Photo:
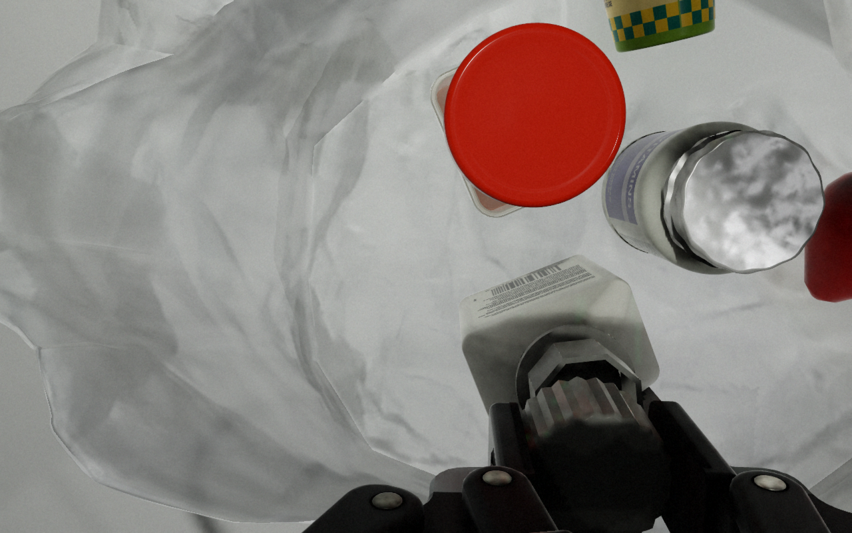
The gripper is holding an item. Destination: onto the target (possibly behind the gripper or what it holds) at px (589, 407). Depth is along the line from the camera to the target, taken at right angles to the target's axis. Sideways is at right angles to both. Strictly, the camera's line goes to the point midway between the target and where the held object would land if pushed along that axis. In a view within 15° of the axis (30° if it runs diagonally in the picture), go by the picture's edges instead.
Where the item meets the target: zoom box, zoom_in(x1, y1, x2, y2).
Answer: zoom_in(440, 293, 680, 533)
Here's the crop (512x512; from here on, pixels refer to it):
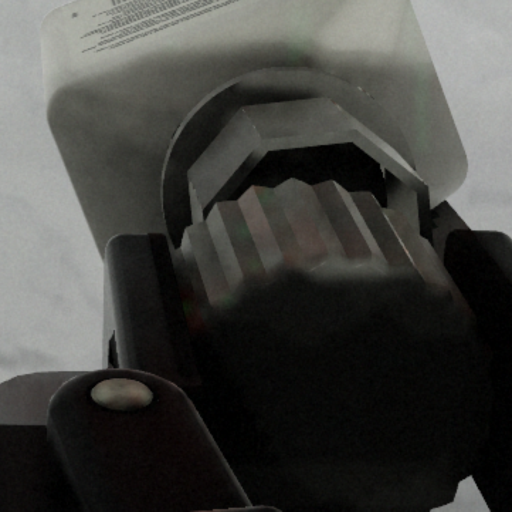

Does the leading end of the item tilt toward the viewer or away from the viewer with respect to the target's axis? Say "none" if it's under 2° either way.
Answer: Toward

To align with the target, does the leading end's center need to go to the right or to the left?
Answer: Right

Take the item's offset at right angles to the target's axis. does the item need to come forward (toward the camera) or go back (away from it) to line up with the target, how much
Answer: forward, 3.6 mm

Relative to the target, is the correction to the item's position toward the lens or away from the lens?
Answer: Toward the lens
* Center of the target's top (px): [319, 244]
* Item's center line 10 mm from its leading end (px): [316, 363]
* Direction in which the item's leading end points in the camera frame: [0.02, -0.21, 0.98]
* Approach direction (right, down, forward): [0.03, -0.13, 0.99]

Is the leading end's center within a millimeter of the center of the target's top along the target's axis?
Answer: No
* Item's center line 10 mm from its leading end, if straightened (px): [315, 356]
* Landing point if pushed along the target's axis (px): [286, 295]
